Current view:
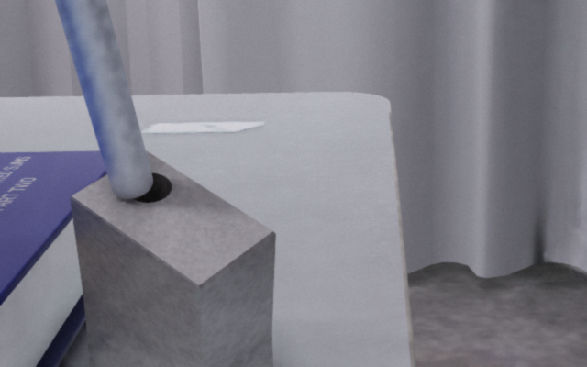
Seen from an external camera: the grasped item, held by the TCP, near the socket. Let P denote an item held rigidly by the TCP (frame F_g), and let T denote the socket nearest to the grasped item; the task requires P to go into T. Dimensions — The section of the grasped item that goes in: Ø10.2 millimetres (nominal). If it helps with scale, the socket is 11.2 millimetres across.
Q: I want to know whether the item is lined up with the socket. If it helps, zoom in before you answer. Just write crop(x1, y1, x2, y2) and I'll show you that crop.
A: crop(60, 60, 240, 240)
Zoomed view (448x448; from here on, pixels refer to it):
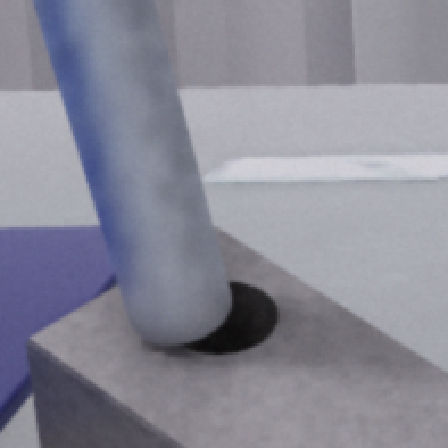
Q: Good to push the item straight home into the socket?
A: Not yet. Tilt the item's back end 8° right, pivoting on its leading end. Shift the item 4 mm right. Then slide it straight in.
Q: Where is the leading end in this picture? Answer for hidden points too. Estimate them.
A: (182, 314)
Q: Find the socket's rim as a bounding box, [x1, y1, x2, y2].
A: [164, 281, 278, 354]
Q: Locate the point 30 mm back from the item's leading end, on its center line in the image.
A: (112, 67)
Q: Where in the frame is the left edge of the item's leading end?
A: (130, 323)
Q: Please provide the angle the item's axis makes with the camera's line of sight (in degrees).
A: 50°
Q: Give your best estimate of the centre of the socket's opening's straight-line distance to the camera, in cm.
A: 25.1 cm
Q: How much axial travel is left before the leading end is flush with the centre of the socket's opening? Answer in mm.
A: 1 mm
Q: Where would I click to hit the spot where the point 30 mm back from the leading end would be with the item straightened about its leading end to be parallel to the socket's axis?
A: (161, 60)
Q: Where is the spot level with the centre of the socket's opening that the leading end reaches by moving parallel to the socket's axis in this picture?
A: (182, 323)
